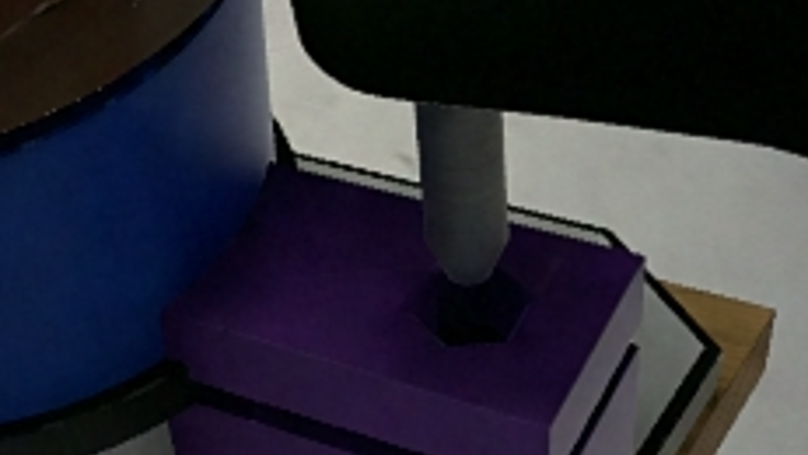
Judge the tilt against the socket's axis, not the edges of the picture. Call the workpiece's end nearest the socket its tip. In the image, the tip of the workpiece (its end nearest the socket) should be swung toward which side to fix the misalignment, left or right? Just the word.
left

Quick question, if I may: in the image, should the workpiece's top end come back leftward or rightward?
It should come back 2° rightward.

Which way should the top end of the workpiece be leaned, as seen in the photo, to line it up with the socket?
Right
